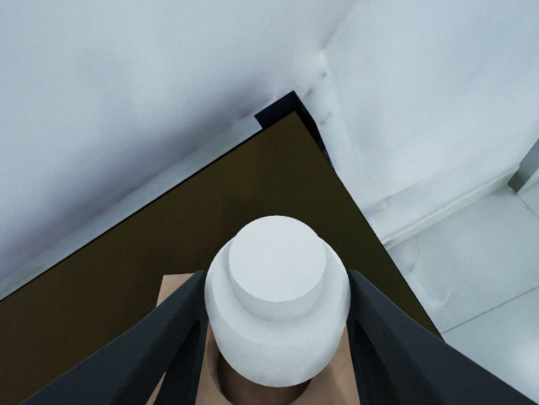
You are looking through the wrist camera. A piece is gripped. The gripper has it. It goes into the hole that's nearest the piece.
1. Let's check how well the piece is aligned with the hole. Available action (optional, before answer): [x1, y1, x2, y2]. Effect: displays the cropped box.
[100, 105, 400, 405]
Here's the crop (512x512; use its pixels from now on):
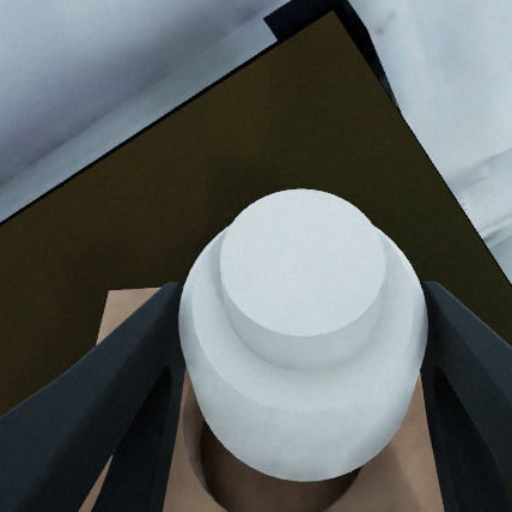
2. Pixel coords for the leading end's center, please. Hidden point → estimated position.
(302, 349)
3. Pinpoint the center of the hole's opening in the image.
(277, 405)
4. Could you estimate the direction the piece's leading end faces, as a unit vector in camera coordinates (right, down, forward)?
[0.03, 0.69, 0.72]
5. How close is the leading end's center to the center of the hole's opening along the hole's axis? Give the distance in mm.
30.4 mm
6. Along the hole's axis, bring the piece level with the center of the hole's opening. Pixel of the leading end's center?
(310, 404)
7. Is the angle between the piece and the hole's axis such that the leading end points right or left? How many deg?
left, 3 degrees
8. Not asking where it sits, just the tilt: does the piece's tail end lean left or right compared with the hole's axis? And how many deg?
right, 3 degrees
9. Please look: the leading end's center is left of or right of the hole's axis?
right
